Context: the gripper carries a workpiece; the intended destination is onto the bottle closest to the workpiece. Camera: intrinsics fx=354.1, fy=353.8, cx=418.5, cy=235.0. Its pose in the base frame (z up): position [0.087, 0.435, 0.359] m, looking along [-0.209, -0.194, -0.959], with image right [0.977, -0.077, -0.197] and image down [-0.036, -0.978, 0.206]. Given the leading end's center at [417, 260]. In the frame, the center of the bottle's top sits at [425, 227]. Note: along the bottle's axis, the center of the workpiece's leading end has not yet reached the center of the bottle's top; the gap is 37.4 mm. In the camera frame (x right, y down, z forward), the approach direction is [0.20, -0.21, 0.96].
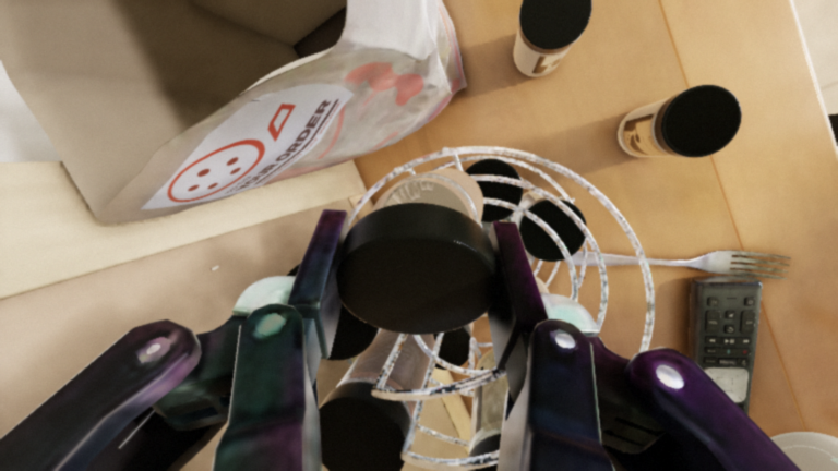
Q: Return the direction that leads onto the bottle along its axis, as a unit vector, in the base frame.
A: [0.00, 0.00, -1.00]
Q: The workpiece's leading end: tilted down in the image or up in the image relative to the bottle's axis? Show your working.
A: Leading end at [417, 260]
10 mm back along its center line: [416, 287]
If it were straight, that would be at [410, 270]
The difference has a component of 18.2 px down in the image
At about 3.43 px/mm, that's 18.2 / 3.43 = 5.3 mm
Its back end leans asin(5.3 / 10) = 32° that way, so its leading end points up in the image
=> up
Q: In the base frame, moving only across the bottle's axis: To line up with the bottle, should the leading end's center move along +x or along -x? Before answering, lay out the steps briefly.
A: Move right ≈ -4.6 mm, along [1.00, -0.08, 0.00]
Move down in the image ≈ -3.0 mm, along [-0.08, -1.00, 0.00]
x: -4.6 × 1.0 + -3.0 × -0.08 = -4.4 mm
=> -x
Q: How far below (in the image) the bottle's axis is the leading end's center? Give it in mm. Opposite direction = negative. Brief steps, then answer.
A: Leading end at [417, 260], bottle at [425, 227]
Gap along the axis ≈ 37.4 mm
Pushed straight on, it lands at [436, 235]
Its miss has a component of 7.3 px down in the image
Scale that way ≈ 2.43 px/mm
Offset = 7.3 / 2.43 = 3.0 mm
=> 3.0
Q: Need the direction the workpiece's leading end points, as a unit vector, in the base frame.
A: [-0.10, 0.54, -0.84]
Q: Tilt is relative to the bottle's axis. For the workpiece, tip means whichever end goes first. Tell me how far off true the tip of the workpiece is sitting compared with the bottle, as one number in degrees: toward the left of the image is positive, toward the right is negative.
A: 8°
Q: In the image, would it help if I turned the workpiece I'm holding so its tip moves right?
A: Yes
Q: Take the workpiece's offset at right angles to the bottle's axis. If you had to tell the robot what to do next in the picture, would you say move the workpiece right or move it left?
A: I'd say move it left.
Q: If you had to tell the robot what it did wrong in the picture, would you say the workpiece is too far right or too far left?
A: I'd say it's too far right.
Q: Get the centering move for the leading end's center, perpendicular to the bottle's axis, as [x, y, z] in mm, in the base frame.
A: [-4.4, 3.4, 0.0]
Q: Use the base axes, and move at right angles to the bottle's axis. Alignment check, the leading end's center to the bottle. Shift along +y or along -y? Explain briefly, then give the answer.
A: Move right ≈ -4.6 mm, along [1.00, -0.08, 0.00]
Move down in the image ≈ -3.0 mm, along [-0.08, -1.00, 0.00]
y: -4.6 × -0.08 + -3.0 × -1.0 = 3.4 mm
=> +y
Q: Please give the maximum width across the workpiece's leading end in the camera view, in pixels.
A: 152 px
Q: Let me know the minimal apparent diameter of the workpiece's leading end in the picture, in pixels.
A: 102 px
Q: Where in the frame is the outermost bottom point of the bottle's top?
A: [424, 271]
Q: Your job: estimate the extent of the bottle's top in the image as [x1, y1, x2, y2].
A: [381, 181, 470, 270]
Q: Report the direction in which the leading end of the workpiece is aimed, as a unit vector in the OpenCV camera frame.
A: [0.02, -0.70, 0.72]
